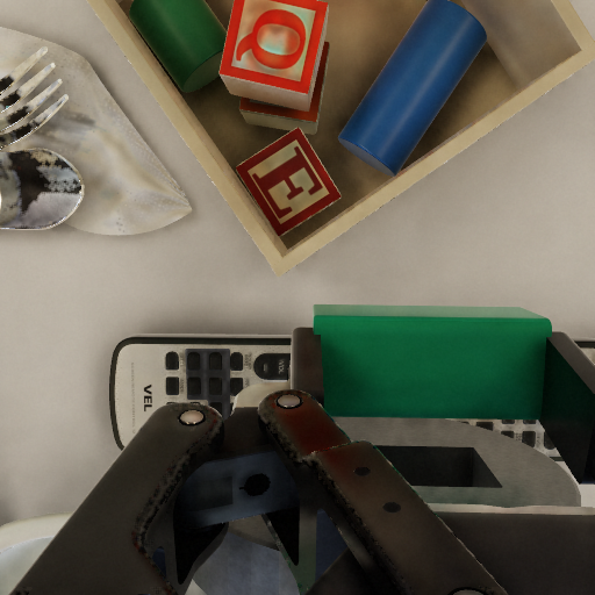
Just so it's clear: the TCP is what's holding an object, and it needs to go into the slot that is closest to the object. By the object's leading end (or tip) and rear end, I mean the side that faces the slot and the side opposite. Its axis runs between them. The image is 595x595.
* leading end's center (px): [420, 406]
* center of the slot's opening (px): [372, 463]
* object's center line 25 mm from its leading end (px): [423, 317]
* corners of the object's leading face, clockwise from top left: [311, 392], [514, 395], [546, 422], [312, 419]
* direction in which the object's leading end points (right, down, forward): [-0.01, 0.99, 0.12]
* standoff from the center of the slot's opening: 16.8 mm
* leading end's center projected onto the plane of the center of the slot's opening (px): [418, 464]
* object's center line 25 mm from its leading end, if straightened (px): [423, 316]
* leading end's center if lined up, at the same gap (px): [374, 405]
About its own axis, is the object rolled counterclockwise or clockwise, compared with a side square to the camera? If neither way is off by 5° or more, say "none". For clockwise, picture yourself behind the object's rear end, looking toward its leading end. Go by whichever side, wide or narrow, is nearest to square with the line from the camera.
counterclockwise
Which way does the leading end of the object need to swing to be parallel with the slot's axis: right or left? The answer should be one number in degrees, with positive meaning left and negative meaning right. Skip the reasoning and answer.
0
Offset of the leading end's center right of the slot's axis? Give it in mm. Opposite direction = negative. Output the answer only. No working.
12.6
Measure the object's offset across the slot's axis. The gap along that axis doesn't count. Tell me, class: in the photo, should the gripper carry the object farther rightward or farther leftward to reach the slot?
It should carry it farther leftward.
